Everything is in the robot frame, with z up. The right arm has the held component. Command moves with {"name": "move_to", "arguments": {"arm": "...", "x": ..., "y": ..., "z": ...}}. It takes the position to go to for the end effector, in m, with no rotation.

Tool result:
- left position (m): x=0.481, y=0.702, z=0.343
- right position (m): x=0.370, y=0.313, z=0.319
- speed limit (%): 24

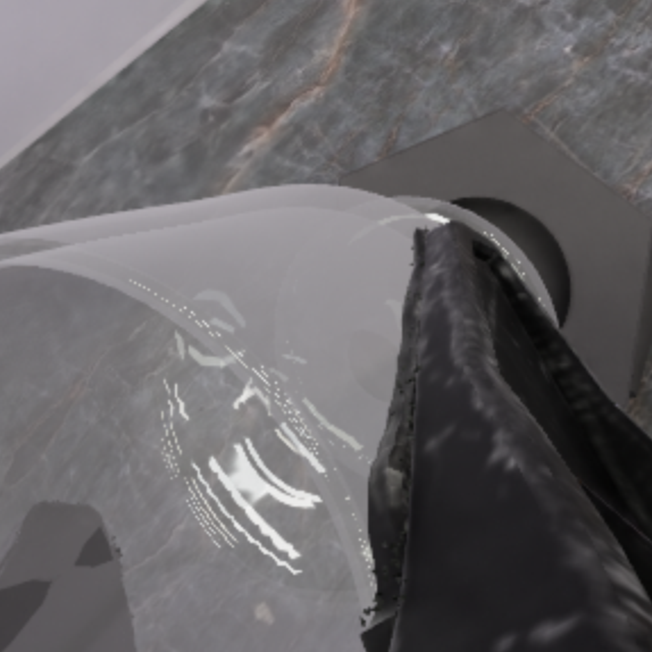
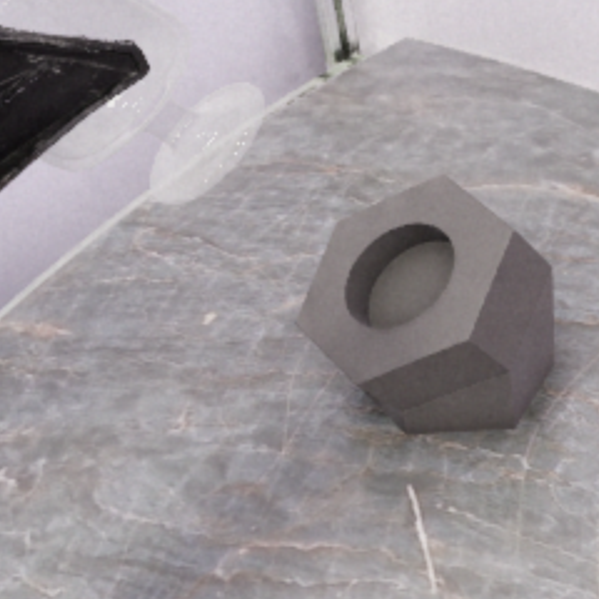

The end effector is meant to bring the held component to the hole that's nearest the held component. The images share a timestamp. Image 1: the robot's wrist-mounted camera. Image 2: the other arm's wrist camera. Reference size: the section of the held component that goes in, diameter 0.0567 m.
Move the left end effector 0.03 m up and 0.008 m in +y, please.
{"name": "move_to", "arguments": {"arm": "left", "x": 0.481, "y": 0.710, "z": 0.373}}
